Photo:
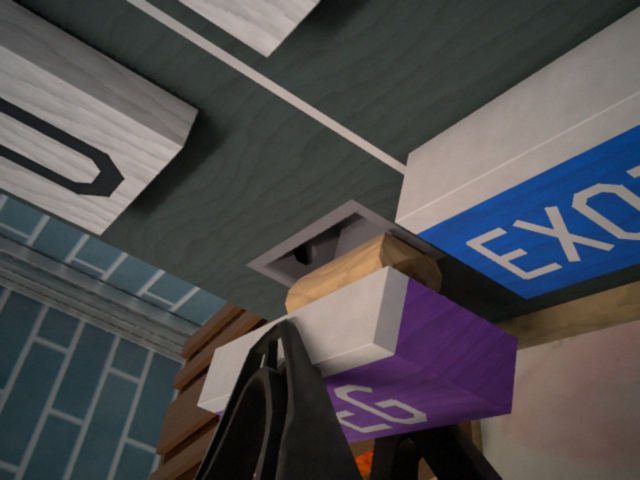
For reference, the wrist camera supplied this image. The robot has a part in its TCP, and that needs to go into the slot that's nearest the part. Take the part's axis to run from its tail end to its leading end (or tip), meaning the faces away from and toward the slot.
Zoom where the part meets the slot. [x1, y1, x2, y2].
[180, 140, 520, 480]
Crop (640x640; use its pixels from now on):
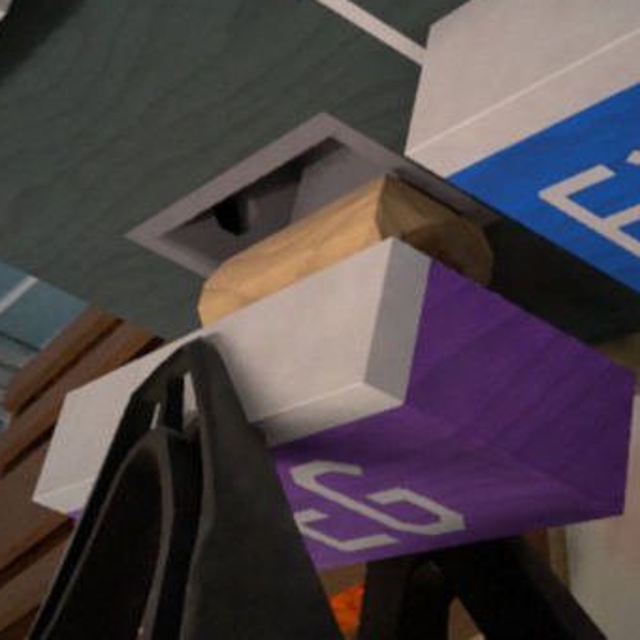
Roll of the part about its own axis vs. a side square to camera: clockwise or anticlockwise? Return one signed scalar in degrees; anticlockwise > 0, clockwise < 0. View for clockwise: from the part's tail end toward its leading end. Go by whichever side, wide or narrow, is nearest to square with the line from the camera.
-31
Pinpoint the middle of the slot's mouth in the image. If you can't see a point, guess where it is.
[298, 226]
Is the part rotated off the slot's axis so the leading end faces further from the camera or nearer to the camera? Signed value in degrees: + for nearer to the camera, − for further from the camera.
-1
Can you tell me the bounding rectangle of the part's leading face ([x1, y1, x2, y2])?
[218, 168, 489, 308]
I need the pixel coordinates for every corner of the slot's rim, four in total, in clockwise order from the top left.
[158, 239], [329, 138], [458, 212], [273, 297]
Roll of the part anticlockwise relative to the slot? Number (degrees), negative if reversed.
0
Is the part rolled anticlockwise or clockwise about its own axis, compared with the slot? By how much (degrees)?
0°
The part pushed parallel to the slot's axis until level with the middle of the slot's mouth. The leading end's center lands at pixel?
[348, 231]
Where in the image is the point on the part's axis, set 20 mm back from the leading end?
[313, 383]
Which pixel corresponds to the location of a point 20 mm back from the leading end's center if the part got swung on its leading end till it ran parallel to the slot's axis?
[313, 384]
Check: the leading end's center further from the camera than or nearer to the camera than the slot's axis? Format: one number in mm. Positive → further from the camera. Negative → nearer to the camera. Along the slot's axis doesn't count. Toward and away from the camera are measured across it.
-2.0
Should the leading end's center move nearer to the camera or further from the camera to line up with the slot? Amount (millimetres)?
2.0 mm further
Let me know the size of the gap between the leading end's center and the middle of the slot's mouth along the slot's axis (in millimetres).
2.2
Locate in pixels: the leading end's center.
[344, 245]
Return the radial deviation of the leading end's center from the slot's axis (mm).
6.9
